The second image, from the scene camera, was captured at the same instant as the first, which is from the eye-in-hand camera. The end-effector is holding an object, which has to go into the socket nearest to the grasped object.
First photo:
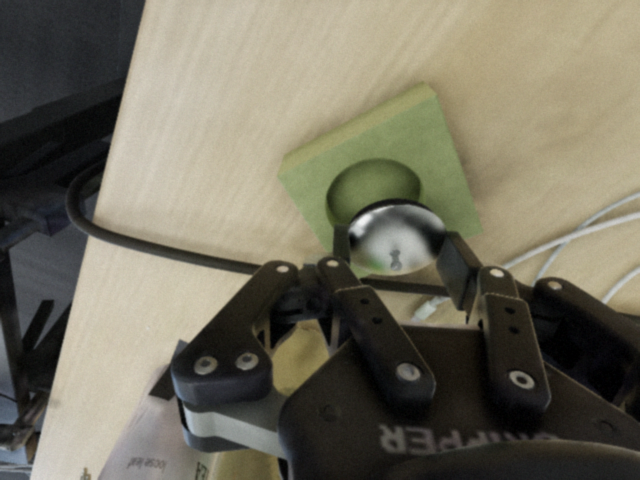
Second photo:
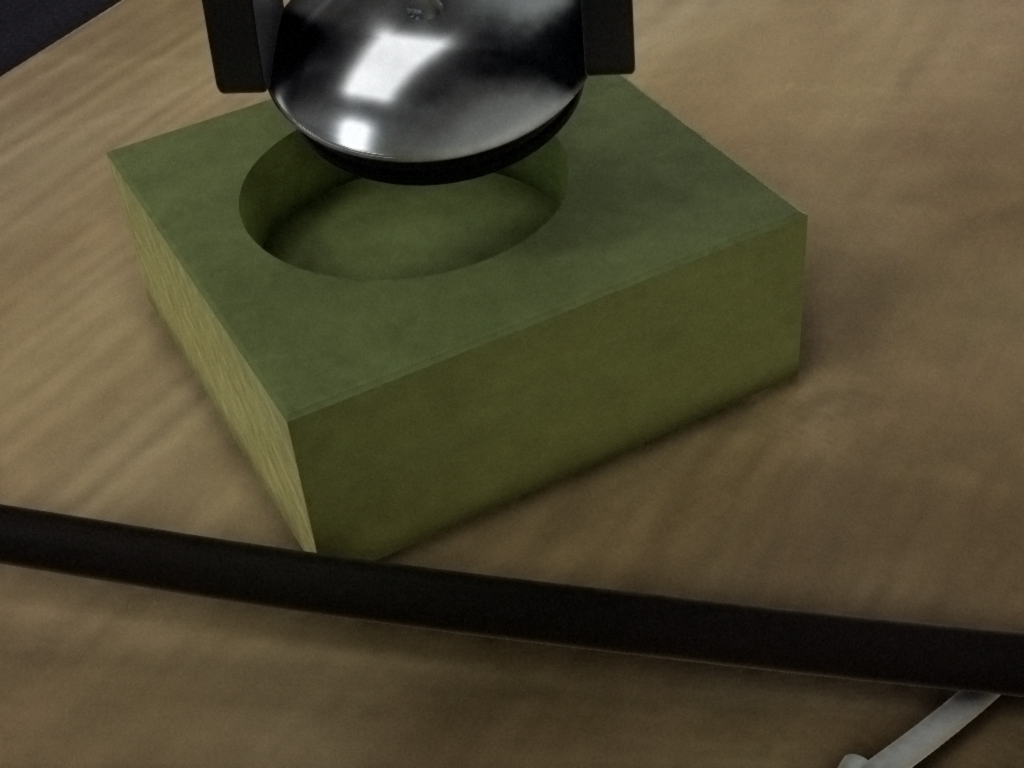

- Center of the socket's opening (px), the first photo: (374, 205)
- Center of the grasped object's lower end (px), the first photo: (392, 232)
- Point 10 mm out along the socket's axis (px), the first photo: (376, 214)
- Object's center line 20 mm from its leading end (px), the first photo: (396, 263)
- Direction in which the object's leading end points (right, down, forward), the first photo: [0.05, -0.73, 0.69]
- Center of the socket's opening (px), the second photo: (404, 180)
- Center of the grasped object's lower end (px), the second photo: (436, 80)
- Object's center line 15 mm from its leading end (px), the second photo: (424, 2)
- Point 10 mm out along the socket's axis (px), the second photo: (397, 128)
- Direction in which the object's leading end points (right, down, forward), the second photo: [0.08, 0.61, 0.79]
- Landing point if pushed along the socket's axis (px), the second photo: (449, 192)
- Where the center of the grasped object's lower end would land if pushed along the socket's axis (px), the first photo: (387, 212)

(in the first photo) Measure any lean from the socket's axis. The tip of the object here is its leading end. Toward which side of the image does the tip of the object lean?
Right

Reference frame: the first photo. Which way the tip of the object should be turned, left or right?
It should be turned to the left.

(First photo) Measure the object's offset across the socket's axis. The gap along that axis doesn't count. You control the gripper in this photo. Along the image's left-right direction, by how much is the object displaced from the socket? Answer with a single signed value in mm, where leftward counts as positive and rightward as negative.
-6.2 mm

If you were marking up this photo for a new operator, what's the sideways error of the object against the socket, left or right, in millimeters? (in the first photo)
Right, 6.2 mm

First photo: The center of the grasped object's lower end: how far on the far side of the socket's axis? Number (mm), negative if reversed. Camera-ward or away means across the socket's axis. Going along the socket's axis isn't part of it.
+6.2

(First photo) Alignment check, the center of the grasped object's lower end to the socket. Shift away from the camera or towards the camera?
Towards

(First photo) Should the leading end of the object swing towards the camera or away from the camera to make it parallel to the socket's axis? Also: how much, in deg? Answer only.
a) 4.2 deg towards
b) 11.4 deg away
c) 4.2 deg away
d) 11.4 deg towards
b

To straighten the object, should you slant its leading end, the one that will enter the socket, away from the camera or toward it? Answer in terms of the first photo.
away
